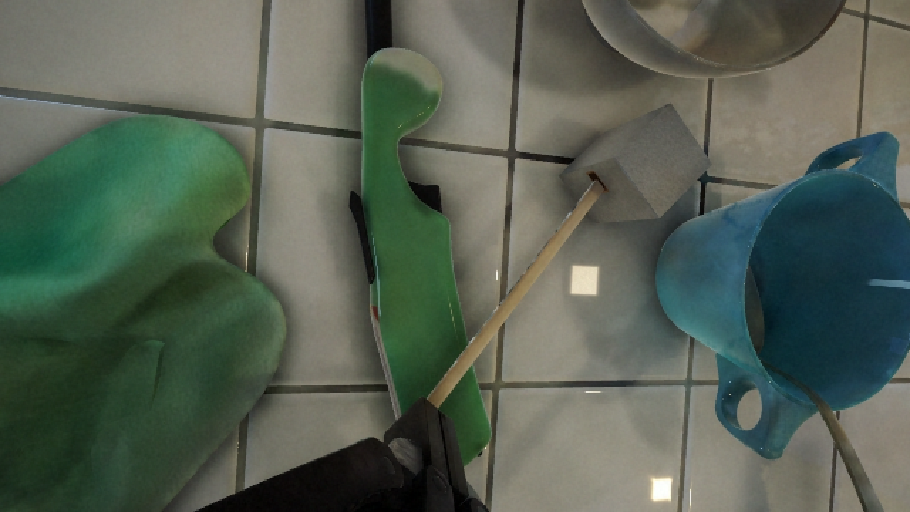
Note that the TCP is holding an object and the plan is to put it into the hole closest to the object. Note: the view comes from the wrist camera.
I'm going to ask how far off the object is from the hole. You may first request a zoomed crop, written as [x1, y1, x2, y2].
[500, 140, 650, 290]
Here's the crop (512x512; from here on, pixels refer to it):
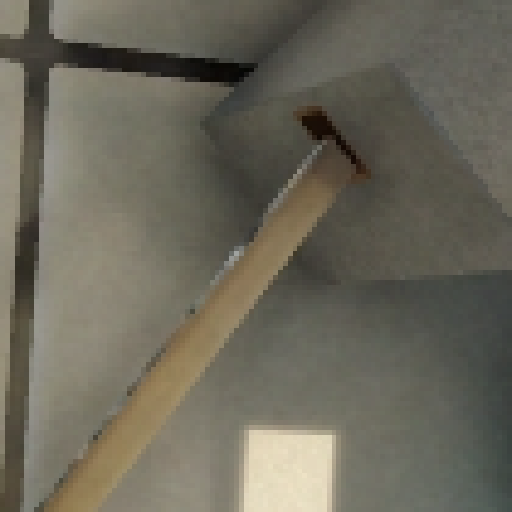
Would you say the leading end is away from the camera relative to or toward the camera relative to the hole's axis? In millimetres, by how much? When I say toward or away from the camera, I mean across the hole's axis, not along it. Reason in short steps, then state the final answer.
Leading end at (340, 152), hole at (332, 144)
Gap along the axis ≈ 1.1 mm
Pushed straight in, it lands at (346, 147)
Its miss has a component of 7.5 px toward the camera
Scale that way ≈ 4.11 px/mm
Offset = 7.5 / 4.11 = 1.8 mm
Answer: Toward, 1.8 mm
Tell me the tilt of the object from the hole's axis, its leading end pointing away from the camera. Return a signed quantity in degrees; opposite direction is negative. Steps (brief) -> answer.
If it were straight, the object would be seen about 60° from end-on
It's seen about 59° from end-on
Its tail end leans 60 - 59 = 1° toward the camera, so its leading end points away from the camera
Answer: 1
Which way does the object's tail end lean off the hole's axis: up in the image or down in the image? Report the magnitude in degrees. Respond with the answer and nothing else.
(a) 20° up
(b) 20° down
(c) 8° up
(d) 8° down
d
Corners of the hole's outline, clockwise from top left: (298, 117), (321, 110), (368, 172), (343, 177)
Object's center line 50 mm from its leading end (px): (112, 448)
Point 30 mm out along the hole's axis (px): (173, 296)
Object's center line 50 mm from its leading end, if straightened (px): (67, 415)
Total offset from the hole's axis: 2.3 mm
